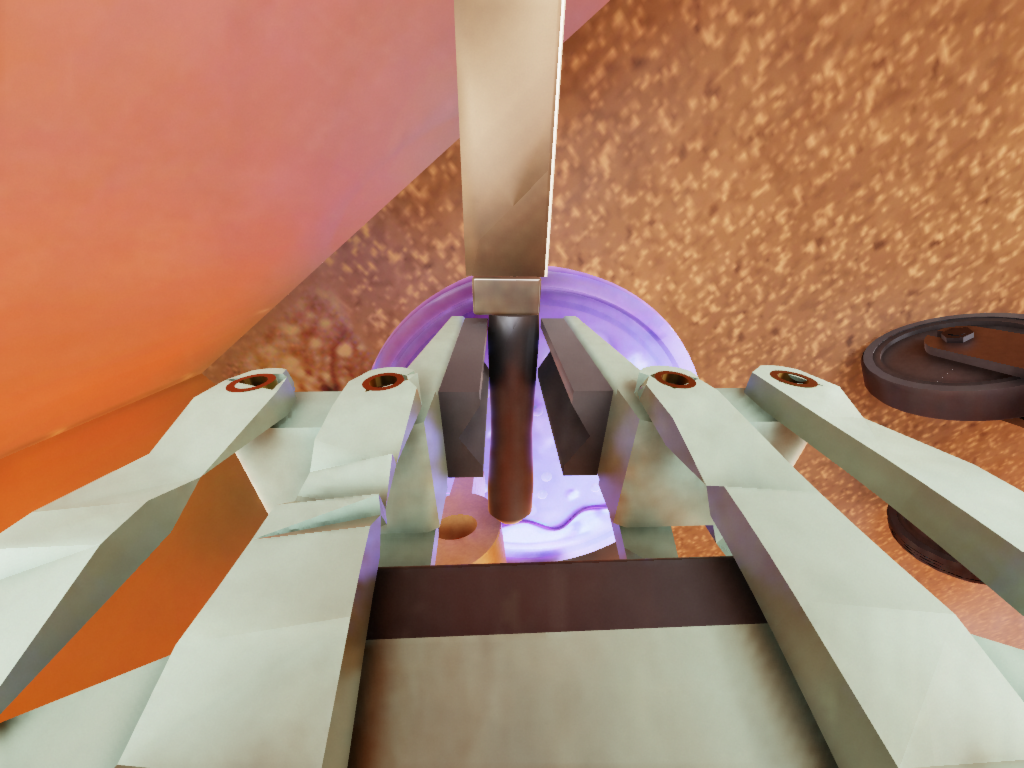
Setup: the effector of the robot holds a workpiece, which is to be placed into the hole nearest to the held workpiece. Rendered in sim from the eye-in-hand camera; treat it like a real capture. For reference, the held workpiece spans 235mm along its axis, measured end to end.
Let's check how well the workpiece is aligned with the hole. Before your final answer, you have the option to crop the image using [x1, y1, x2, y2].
[390, 360, 630, 600]
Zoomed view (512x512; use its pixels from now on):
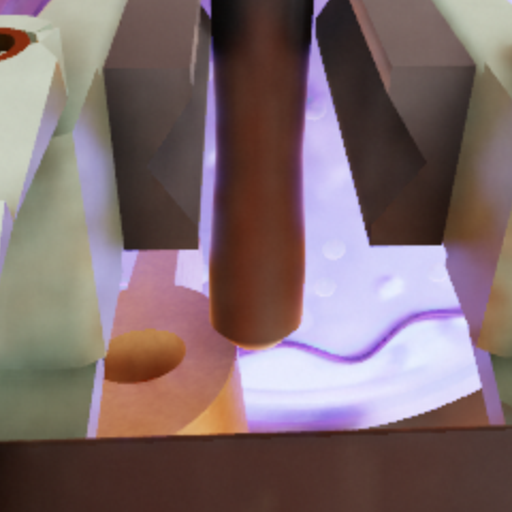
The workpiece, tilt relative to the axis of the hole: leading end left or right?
Left
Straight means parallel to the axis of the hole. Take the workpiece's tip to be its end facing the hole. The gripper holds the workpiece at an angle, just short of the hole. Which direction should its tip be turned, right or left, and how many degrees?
Right, 5 degrees
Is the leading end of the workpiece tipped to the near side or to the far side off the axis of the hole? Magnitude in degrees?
Far side, 4 degrees
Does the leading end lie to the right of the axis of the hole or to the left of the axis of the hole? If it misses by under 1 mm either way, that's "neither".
Right
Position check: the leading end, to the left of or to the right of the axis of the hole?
Right
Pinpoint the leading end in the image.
(255, 338)
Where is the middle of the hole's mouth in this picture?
(139, 355)
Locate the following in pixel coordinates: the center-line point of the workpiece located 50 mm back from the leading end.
(259, 144)
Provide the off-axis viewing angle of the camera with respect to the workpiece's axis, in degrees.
38 degrees
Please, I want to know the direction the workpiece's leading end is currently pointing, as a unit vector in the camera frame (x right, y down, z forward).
[-0.02, 0.89, 0.46]
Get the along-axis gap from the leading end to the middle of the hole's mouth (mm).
2.6 mm
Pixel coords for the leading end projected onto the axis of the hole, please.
(137, 346)
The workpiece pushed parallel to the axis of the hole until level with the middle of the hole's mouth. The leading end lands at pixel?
(256, 347)
